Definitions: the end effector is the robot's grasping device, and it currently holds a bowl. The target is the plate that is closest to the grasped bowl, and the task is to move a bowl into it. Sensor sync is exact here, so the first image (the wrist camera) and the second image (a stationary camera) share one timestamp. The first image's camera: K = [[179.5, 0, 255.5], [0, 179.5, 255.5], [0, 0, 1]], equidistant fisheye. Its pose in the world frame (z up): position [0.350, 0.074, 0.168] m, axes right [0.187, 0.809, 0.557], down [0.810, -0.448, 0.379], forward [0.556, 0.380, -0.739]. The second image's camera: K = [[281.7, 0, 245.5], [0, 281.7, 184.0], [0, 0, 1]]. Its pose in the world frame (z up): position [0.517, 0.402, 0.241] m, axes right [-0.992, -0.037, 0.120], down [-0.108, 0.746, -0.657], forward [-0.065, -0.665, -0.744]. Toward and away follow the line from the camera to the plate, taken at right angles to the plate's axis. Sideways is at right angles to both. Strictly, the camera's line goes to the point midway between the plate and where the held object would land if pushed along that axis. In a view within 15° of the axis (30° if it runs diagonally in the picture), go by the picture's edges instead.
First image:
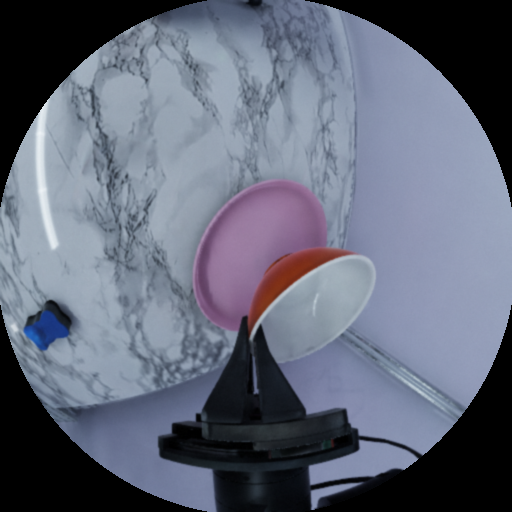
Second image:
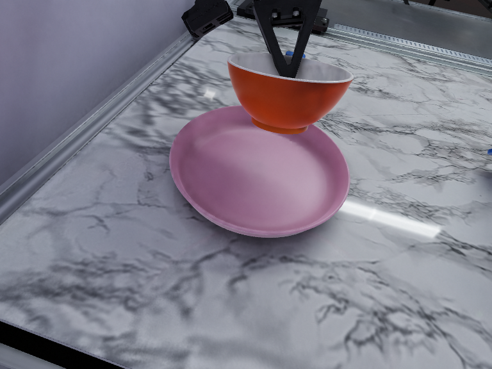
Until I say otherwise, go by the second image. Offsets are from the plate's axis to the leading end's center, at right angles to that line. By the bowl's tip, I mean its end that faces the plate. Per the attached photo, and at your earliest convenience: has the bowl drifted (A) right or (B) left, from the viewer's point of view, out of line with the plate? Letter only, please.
A
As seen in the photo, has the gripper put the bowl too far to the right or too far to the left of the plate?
It has put it too far to the right.
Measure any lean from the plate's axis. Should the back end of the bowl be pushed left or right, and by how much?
Right, 3°
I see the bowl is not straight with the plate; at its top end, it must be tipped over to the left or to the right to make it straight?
It must be tipped to the right.
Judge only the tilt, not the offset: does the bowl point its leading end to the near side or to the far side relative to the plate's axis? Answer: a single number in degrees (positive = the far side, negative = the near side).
-15
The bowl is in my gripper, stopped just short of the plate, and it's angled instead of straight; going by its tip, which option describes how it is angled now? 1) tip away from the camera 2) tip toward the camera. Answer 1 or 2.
2
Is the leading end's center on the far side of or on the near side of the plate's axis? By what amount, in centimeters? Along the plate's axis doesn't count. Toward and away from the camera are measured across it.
1.51 cm to the far side
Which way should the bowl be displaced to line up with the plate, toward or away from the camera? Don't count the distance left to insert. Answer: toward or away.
toward
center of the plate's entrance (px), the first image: (276, 266)
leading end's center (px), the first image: (289, 279)
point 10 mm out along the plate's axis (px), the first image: (282, 270)
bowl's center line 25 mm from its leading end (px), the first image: (302, 295)
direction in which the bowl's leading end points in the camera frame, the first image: [-0.33, -0.50, 0.80]
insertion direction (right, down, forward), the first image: [-0.56, -0.38, 0.74]
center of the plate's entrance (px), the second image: (261, 156)
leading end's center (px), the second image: (279, 122)
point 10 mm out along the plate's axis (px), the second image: (263, 149)
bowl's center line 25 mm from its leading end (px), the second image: (283, 98)
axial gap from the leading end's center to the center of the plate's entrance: 3.75 cm
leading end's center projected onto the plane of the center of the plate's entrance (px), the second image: (272, 149)
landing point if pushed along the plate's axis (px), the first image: (266, 263)
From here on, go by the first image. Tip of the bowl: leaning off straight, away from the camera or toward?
Away
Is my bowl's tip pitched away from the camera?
Yes.
